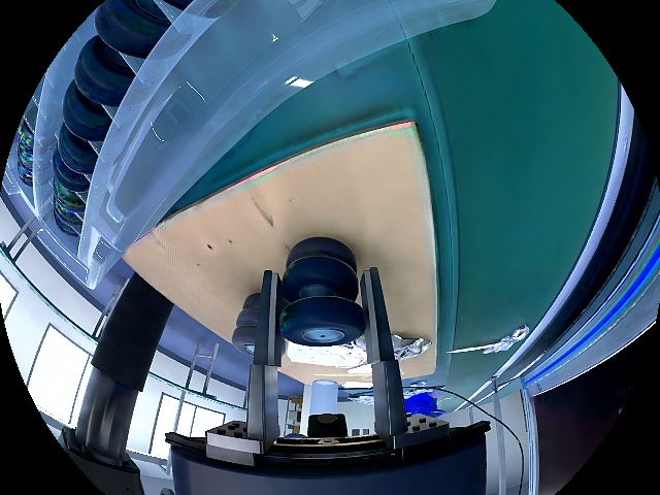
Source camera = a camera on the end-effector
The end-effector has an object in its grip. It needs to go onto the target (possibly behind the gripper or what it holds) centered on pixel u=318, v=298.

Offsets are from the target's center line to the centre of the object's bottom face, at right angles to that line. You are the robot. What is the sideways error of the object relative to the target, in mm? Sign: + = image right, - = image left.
+2.5 mm
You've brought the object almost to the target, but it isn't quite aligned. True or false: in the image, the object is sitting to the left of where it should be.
False
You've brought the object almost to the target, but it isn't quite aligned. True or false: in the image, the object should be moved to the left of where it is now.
True
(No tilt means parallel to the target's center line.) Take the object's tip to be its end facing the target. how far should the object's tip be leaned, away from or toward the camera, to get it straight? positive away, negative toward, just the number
+4.2°
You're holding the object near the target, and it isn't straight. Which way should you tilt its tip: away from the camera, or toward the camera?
away
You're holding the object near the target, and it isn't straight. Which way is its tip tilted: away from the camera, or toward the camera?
toward
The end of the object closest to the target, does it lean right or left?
It leans left.
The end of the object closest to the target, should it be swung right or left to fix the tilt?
It should be swung right.
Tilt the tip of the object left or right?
Right
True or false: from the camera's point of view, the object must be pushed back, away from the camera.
True
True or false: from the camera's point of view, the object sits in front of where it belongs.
True
